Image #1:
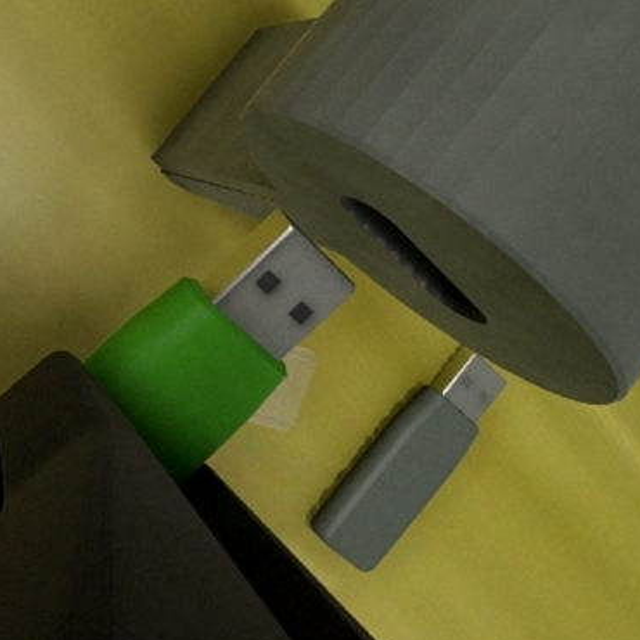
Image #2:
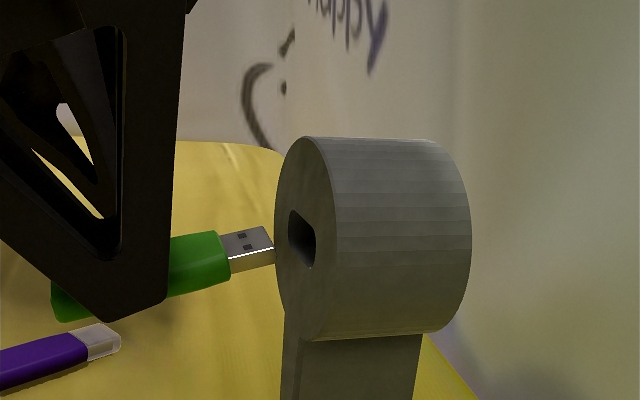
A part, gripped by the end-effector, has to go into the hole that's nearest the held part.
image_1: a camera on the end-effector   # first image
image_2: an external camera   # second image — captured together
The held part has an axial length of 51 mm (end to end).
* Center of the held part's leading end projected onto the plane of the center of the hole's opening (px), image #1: (349, 210)
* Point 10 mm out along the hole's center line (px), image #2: (259, 238)

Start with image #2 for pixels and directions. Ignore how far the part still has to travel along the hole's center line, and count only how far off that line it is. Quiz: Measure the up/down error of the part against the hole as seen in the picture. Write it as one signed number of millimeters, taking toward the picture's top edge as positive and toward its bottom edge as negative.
-1.2 mm

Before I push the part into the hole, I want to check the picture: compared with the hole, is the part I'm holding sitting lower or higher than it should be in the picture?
lower
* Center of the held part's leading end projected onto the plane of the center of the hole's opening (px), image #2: (290, 243)
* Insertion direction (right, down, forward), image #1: [0.64, -0.77, 0.03]
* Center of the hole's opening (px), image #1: (413, 261)
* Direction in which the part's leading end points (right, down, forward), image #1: [0.71, -0.68, -0.17]
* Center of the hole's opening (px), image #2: (301, 237)
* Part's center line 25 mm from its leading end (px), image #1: (149, 406)
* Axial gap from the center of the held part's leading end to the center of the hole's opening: 5.1 mm
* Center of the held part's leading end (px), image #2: (270, 243)

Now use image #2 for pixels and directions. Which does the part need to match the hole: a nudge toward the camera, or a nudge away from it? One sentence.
It needs a nudge toward the camera.
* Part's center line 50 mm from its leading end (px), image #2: (55, 294)

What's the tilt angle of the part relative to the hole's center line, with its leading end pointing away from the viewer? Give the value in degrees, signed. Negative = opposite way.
-5.8

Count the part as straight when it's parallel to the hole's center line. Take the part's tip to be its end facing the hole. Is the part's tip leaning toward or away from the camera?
It's leaning toward the camera.

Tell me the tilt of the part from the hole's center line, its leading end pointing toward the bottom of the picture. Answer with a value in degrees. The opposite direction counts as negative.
-12.0

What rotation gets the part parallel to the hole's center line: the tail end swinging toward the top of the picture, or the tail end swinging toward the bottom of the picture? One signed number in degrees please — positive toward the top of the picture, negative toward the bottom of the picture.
12.0
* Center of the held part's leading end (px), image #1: (319, 247)

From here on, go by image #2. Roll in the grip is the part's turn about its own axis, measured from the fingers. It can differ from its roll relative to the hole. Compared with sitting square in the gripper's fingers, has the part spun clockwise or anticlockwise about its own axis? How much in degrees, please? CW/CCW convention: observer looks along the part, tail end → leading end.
Clockwise, 9.1°

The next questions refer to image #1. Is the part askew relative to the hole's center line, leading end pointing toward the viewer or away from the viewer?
Toward

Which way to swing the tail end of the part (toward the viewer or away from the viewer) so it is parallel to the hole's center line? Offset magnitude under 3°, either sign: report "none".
Toward
